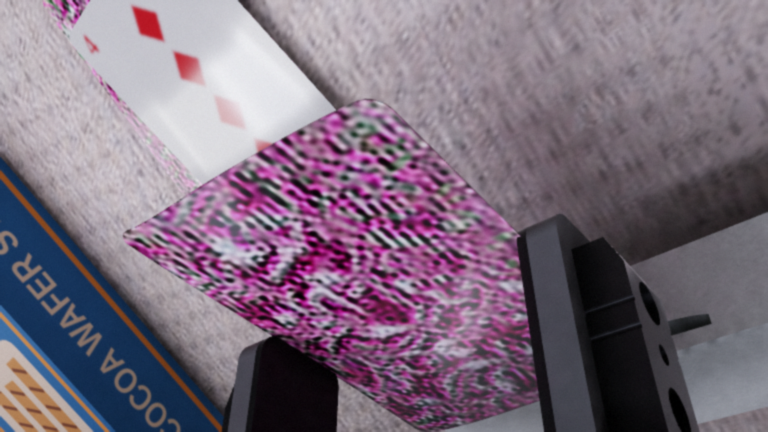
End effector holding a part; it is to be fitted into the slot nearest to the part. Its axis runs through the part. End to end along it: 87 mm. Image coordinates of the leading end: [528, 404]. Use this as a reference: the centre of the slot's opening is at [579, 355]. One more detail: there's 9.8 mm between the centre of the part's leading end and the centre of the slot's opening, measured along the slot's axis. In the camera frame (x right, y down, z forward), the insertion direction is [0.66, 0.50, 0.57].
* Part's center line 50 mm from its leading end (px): [384, 294]
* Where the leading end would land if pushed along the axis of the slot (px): [551, 418]
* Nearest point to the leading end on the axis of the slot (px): [557, 338]
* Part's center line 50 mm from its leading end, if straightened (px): [375, 307]

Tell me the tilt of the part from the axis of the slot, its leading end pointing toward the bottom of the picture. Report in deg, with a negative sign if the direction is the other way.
3
